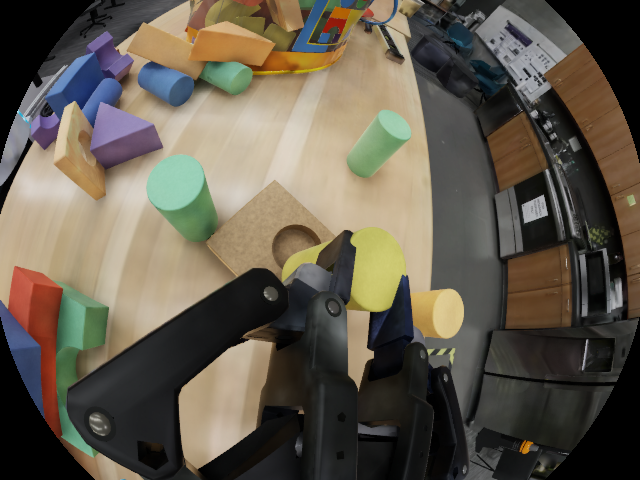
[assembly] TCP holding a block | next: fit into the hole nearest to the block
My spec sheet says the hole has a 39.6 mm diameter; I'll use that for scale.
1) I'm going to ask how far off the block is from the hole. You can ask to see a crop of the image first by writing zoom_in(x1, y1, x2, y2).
zoom_in(240, 180, 440, 380)
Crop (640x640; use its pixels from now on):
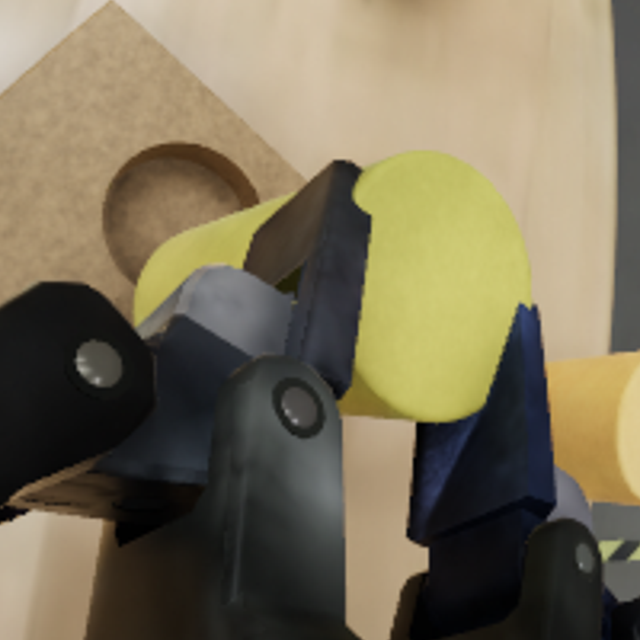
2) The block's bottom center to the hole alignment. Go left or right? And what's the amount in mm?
left, 4.9 mm
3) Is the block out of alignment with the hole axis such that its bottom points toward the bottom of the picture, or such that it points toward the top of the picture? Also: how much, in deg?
up, 3 deg
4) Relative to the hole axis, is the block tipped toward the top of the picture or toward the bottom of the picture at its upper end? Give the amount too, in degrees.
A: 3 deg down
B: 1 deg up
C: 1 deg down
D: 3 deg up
A
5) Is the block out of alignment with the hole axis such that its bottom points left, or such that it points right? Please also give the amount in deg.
left, 11 deg
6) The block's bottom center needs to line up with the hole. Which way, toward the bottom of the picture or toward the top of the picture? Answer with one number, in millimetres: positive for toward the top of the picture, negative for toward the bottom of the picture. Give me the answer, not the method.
22.3
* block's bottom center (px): [212, 312]
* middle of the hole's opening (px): [185, 221]
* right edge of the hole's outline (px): [264, 227]
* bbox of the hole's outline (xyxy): [102, 141, 263, 304]
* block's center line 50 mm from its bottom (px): [346, 299]
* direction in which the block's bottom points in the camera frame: [-0.48, 0.19, 0.85]
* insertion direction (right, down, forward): [-0.30, 0.25, 0.92]
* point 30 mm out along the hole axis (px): [217, 188]
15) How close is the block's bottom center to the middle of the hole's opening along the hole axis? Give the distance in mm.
Unclear from this far: probably 0 to 15 mm. A closer look would settle it.
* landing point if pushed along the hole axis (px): [204, 316]
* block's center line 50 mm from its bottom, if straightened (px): [291, 281]
